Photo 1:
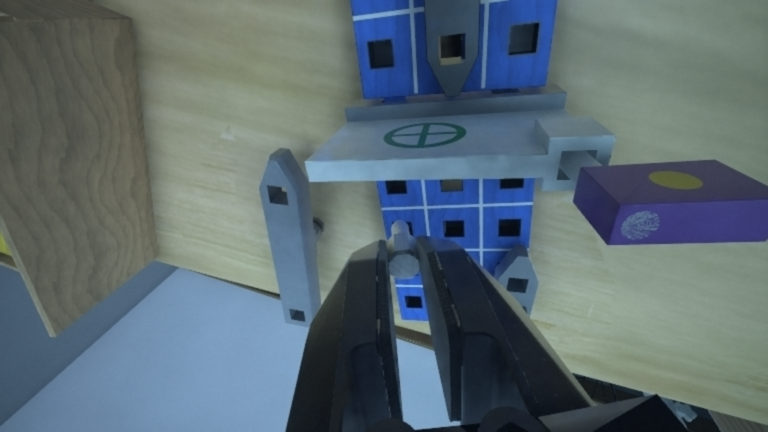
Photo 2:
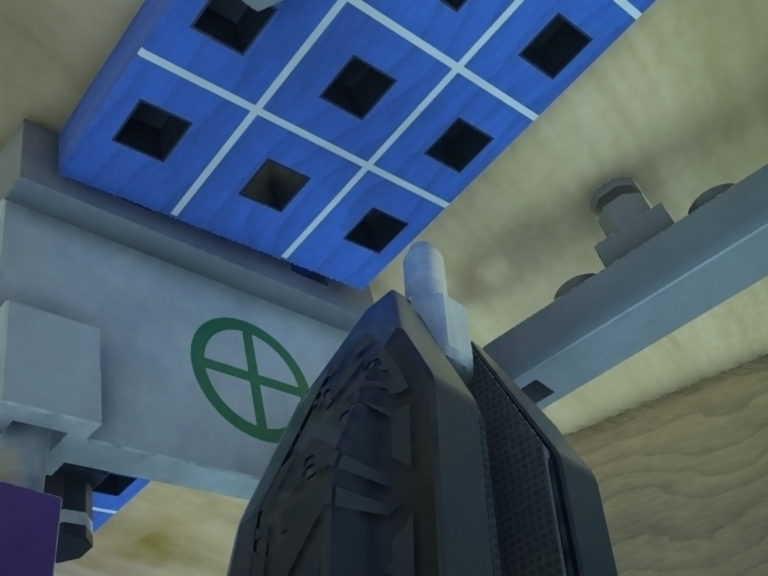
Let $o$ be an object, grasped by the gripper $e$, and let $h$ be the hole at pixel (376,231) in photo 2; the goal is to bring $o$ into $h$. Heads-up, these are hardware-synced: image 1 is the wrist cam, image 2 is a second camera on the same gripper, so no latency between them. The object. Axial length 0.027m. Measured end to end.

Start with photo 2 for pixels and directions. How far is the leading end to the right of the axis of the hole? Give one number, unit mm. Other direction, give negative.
6.3
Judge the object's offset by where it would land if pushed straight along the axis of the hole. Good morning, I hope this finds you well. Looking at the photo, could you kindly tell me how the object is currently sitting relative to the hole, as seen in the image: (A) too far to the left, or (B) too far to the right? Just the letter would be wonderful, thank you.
B
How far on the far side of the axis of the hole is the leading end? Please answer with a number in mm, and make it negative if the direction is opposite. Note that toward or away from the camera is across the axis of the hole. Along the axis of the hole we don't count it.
-7.8
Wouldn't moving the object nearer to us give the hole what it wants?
No
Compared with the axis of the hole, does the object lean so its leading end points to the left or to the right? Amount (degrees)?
right, 10°
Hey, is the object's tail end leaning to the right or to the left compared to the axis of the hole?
left
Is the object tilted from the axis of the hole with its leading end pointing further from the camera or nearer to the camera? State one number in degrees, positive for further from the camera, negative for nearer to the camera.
9
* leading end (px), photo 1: [399, 224]
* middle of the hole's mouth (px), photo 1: [395, 184]
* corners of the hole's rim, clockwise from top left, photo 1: [385, 176], [404, 175], [406, 193], [387, 193]
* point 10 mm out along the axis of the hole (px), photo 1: [391, 196]
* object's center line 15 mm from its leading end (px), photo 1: [401, 245]
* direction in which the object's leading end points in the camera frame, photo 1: [-0.01, -0.46, 0.89]
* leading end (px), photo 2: [422, 250]
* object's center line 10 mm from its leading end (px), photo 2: [426, 293]
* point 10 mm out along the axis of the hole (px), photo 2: [388, 271]
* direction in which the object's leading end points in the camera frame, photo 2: [-0.03, -0.68, 0.73]
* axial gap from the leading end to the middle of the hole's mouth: 14.6 mm
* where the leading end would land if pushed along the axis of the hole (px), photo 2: [400, 189]
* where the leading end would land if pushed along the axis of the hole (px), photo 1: [405, 205]
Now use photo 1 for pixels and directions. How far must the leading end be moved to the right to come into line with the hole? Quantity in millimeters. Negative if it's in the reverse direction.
-6.3
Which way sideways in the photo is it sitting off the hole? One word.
right
